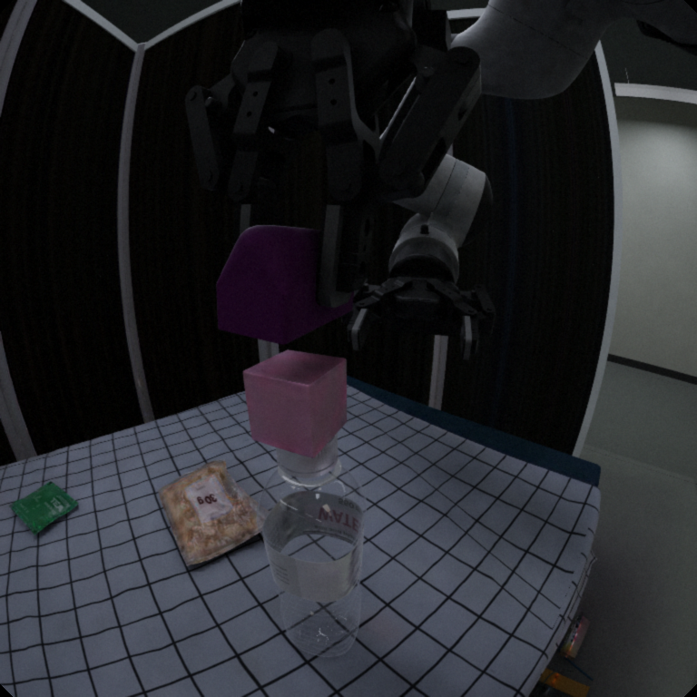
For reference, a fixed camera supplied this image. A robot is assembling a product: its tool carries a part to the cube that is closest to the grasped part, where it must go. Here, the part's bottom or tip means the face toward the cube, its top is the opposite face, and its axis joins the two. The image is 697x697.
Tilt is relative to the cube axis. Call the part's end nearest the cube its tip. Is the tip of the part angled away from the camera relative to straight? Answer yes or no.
yes
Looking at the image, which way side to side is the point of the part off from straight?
Left
